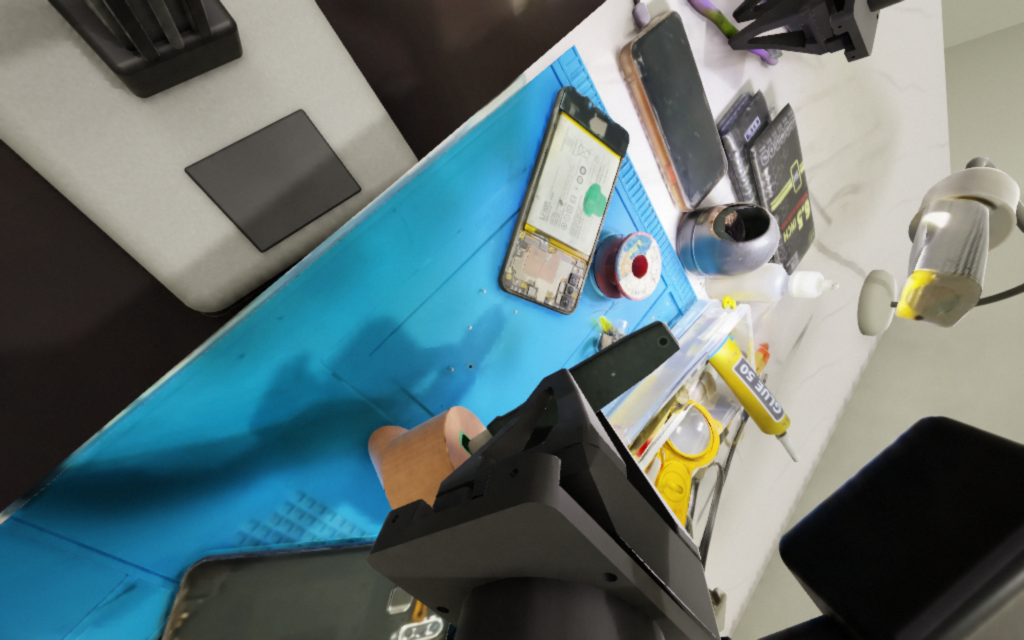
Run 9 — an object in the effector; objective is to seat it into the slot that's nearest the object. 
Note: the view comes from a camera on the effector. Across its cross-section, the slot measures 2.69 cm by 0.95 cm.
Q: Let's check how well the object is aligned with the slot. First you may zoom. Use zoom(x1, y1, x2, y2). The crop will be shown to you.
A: zoom(380, 320, 600, 540)
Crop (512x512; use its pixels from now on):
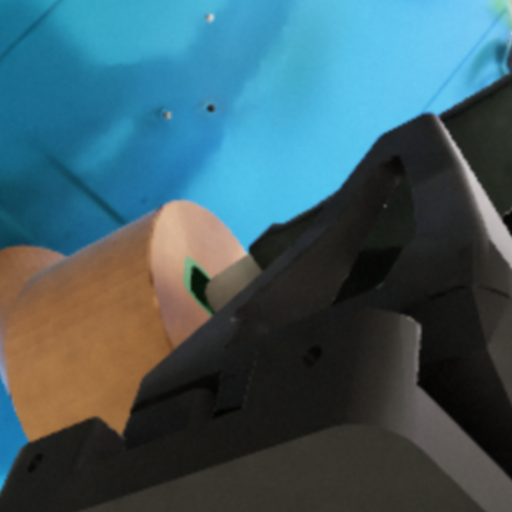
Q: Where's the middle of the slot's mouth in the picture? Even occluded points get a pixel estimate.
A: (223, 309)
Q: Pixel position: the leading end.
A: (224, 324)
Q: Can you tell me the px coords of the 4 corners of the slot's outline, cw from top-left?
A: (192, 261), (253, 325), (253, 356), (189, 291)
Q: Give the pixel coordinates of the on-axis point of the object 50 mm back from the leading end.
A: (400, 210)
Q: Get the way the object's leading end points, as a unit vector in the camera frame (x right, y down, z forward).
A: [-0.80, 0.57, 0.19]
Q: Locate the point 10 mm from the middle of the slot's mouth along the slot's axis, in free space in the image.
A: (257, 292)
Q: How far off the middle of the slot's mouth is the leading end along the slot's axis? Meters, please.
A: 0.0037 m
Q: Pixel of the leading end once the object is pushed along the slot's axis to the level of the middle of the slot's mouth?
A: (211, 330)
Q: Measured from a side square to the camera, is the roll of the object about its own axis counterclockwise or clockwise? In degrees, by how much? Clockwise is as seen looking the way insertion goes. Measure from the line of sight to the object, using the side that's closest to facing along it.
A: counterclockwise, 17 degrees
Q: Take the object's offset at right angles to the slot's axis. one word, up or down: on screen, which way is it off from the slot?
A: down
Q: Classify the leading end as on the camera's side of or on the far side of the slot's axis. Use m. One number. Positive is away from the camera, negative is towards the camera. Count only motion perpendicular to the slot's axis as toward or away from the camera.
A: -0.0098
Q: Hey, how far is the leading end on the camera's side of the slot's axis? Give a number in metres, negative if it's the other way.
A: 0.0098
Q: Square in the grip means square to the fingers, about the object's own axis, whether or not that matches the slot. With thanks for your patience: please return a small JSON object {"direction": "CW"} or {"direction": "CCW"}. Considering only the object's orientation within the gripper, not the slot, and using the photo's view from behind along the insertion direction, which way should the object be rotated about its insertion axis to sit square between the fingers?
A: {"direction": "CCW"}
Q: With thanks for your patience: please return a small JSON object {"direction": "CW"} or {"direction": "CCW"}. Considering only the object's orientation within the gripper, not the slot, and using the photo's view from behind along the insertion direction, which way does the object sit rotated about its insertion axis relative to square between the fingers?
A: {"direction": "CW"}
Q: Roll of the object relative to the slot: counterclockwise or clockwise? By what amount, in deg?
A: clockwise, 22 degrees
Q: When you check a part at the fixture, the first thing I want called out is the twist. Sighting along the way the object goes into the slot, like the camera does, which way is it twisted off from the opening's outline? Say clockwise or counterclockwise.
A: clockwise
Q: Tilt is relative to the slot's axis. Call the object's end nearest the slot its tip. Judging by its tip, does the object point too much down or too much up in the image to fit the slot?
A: down
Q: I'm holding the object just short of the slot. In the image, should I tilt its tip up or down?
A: Up
